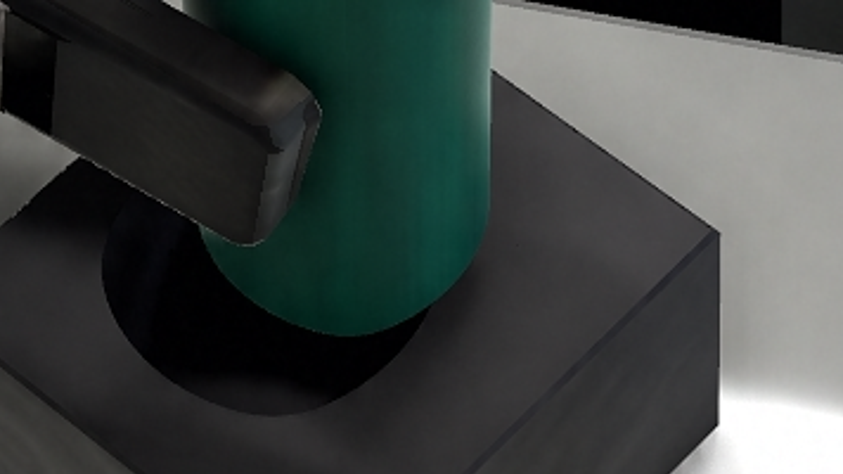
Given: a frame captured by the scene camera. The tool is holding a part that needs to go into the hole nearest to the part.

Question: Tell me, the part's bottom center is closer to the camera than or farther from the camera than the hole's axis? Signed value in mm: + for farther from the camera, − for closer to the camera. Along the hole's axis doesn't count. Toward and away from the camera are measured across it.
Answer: 0
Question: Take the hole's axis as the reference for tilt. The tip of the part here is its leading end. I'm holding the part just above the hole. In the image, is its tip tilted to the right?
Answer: No
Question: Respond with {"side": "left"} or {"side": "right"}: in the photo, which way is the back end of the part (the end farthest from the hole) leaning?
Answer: {"side": "right"}
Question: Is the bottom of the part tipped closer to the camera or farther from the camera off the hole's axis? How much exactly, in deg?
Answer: 3° closer
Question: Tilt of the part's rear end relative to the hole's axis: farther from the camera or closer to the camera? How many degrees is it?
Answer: 3° farther
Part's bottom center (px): (344, 220)
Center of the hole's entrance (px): (273, 266)
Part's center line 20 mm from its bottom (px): (340, 88)
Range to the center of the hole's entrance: 45.2 cm
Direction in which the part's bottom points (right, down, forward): [0.02, 0.55, 0.83]
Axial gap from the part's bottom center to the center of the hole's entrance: 6 mm
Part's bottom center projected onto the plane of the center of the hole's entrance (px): (348, 254)
